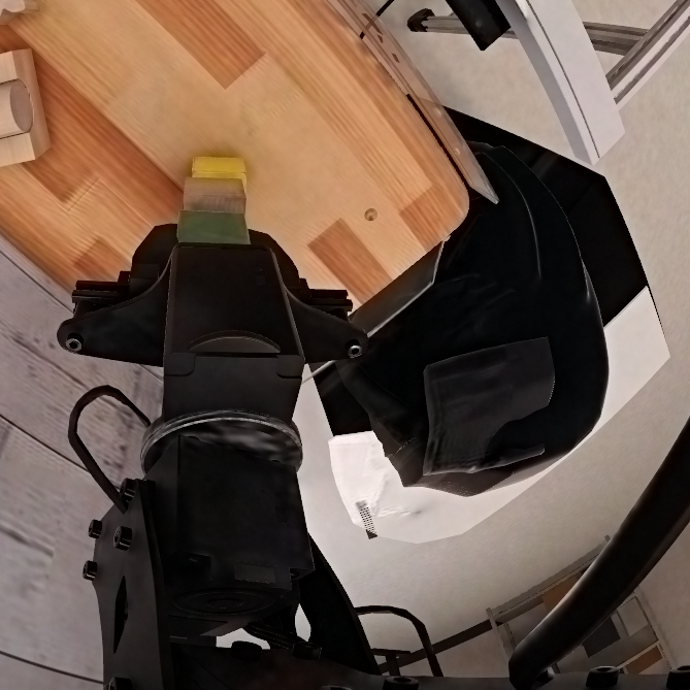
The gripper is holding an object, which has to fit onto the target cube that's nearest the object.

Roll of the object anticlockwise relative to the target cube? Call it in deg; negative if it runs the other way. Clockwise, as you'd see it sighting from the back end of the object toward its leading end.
-1
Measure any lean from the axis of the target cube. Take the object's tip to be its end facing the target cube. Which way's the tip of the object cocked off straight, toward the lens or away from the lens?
Toward
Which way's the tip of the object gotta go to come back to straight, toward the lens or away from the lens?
Away
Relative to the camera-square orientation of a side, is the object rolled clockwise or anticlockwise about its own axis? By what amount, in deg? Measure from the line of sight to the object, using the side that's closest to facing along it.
clockwise, 6°
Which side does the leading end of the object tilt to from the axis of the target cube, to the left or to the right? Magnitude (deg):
left, 1°
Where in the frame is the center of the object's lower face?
(209, 239)
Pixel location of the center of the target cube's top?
(213, 225)
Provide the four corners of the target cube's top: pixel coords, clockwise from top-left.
(182, 195), (246, 197), (242, 253), (181, 251)
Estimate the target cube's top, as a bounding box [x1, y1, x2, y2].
[181, 195, 246, 253]
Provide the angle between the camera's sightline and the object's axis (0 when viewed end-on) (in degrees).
30°
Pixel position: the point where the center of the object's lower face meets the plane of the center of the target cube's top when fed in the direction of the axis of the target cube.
(209, 225)
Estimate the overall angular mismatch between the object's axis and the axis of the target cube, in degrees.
5°
